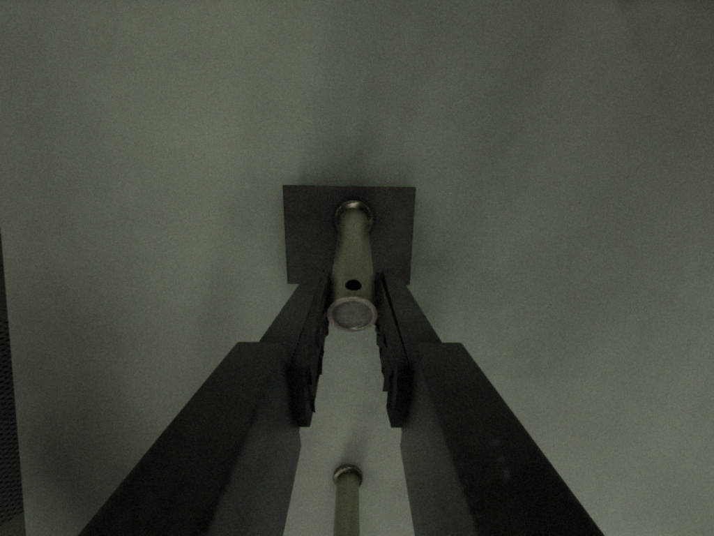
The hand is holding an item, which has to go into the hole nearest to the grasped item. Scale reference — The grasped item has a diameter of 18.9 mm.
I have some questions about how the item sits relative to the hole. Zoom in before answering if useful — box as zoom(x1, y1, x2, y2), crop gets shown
zoom(230, 110, 470, 350)
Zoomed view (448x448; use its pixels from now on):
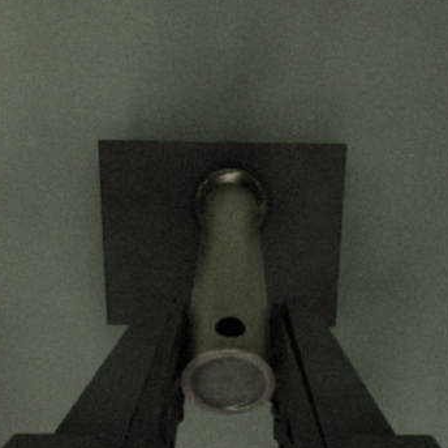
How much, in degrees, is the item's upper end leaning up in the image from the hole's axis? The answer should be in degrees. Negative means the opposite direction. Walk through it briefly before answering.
Leading end at (230, 203)
50 mm back along its center line: (229, 323)
If it were straight, that would be at (229, 193)
The difference has a component of 133.5 px down in the image
At about 6.4 px/mm, that's 133.5 / 6.4 = 20.9 mm
Its upper end leans asin(20.9 / 50) = 25° that way, so its leading end points up in the image
=> -25
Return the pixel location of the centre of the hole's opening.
(231, 204)
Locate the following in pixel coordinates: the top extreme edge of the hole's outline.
(231, 166)
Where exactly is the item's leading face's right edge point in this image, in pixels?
(266, 203)
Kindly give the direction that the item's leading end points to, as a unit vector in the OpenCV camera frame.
[-0.01, -0.59, 0.81]
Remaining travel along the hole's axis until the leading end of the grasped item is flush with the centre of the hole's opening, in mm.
Hard to tell when looking along the axis: roughly 9 to 23 mm. A look from the side would help.
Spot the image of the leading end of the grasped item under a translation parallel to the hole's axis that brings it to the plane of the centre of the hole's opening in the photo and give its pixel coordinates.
(231, 204)
